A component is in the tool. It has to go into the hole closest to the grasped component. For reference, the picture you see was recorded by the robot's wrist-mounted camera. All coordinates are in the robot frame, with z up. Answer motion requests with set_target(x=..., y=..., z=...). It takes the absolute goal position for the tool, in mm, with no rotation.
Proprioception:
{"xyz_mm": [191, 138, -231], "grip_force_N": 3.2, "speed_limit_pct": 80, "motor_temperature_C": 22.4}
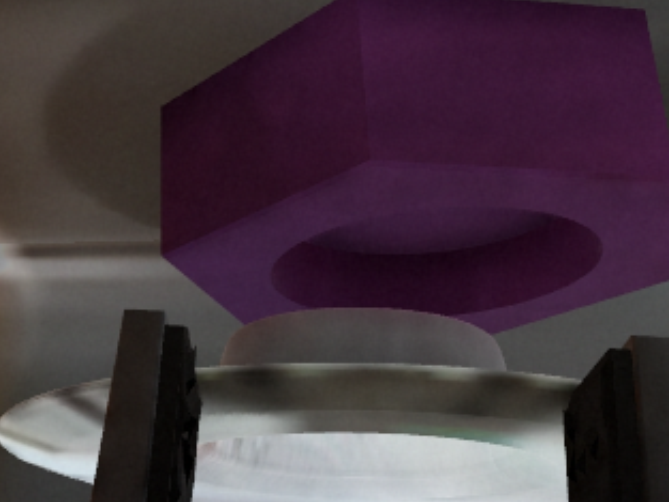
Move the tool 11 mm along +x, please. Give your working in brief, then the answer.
Now at [191, 138, -231]
Move by [11, 0, 0]
x: 191 + 11 = 202
y: 138 + 0 = 138
z: -231 + 0 = -231
Answer: set_target(x=202, y=138, z=-231)
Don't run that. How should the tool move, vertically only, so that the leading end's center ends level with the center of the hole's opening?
set_target(x=191, y=138, z=-242)
